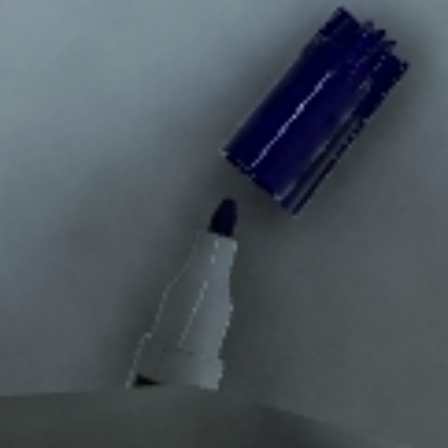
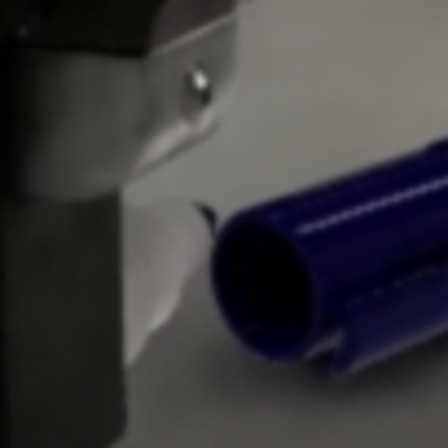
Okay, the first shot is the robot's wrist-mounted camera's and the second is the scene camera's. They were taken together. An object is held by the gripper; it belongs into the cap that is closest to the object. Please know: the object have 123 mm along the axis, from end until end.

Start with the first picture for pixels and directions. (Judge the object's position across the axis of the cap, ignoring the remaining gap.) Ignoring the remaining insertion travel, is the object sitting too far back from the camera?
No.
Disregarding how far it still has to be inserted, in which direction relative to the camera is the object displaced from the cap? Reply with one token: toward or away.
toward
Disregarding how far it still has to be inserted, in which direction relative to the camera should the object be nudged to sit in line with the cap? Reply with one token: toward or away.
away
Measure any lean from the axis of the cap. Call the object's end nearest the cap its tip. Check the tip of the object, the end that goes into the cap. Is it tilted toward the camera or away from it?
Away from it
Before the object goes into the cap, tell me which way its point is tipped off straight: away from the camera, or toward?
Away
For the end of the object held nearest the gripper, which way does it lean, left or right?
right
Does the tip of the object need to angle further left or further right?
Further right
